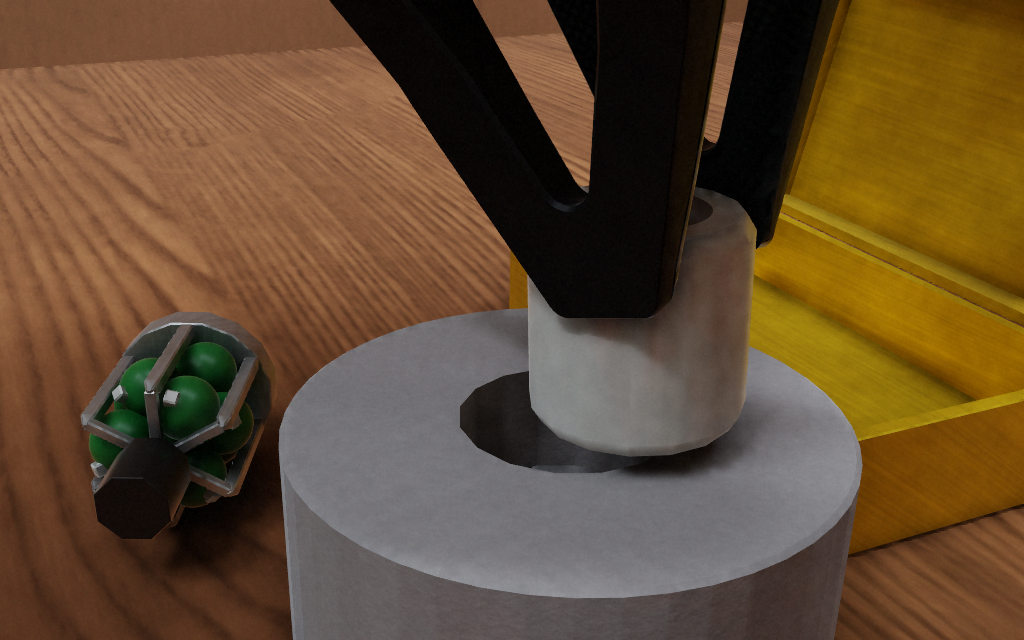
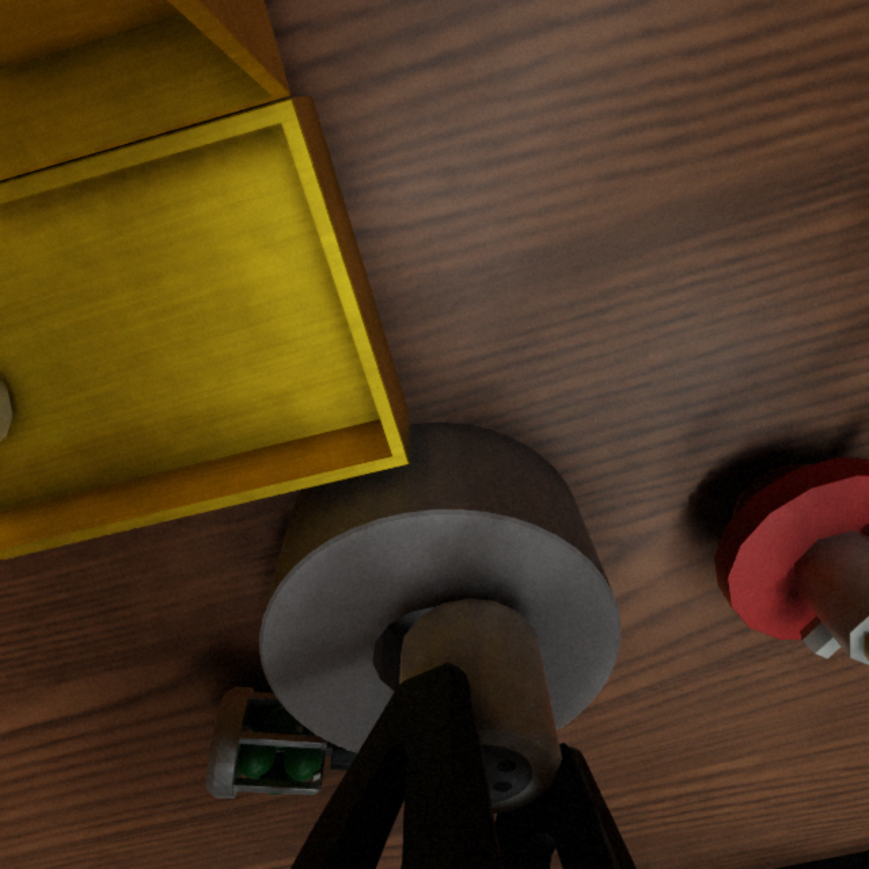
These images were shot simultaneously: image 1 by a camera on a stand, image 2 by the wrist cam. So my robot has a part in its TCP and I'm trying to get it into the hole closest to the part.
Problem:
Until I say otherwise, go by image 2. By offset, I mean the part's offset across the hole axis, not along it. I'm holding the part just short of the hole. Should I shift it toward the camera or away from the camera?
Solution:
I should shift it away from the camera.
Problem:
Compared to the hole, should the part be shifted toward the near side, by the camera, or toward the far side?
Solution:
Toward the far side, 7.9 mm.
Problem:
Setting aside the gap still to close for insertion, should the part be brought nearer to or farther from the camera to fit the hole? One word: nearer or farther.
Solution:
farther
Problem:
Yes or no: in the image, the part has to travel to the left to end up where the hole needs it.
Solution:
Yes
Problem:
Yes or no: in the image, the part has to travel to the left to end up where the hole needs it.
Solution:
Yes
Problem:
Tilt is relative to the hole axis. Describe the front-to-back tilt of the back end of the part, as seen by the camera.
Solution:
Leaning away from the camera
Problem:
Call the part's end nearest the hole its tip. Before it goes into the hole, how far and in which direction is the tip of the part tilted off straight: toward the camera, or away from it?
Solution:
1.8° toward the camera
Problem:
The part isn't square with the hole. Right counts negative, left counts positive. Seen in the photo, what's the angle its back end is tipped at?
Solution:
1.6°
